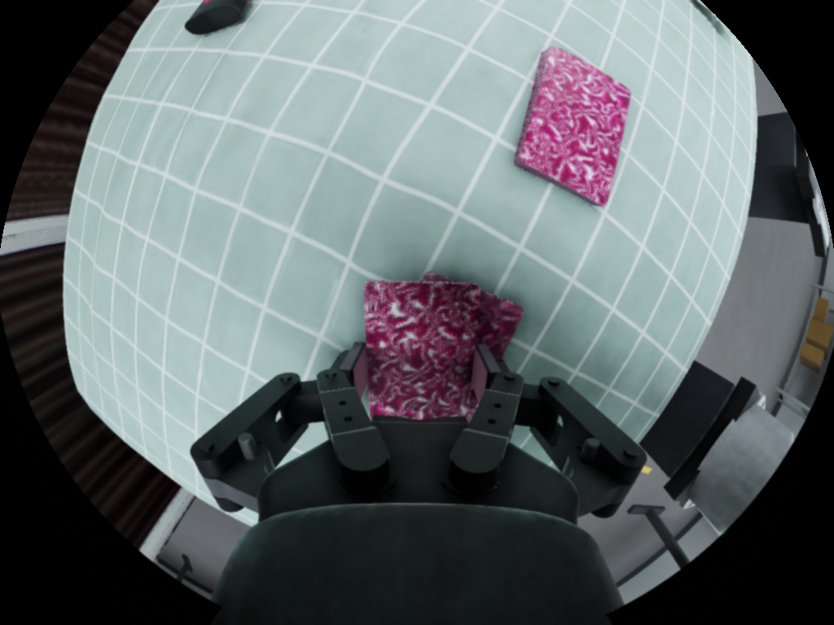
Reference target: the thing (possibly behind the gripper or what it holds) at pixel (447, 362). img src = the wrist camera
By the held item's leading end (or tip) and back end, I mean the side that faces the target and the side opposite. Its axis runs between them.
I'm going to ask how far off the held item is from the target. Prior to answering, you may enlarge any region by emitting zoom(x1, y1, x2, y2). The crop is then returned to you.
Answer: zoom(280, 230, 610, 560)
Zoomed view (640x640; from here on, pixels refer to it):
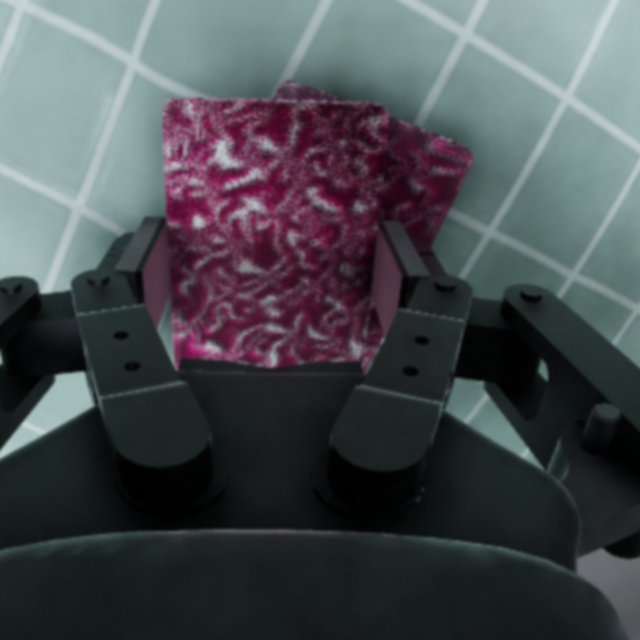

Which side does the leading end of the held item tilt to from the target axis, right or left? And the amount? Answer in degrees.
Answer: right, 1.4°

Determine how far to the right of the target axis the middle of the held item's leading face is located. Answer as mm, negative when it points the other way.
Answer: -15

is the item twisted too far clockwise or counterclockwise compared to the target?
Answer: counterclockwise

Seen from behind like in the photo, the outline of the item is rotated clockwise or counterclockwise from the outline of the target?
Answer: counterclockwise
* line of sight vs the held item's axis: 25.2°

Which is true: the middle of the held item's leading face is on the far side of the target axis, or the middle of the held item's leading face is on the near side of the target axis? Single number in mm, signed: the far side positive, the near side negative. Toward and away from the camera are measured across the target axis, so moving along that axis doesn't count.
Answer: -5

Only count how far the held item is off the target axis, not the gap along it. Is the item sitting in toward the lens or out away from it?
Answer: in
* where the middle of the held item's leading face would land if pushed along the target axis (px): (270,250)
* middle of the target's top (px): (324,257)
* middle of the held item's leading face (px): (271,254)
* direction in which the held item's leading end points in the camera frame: [0.01, -0.27, 0.96]
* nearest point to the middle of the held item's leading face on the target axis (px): (325,261)
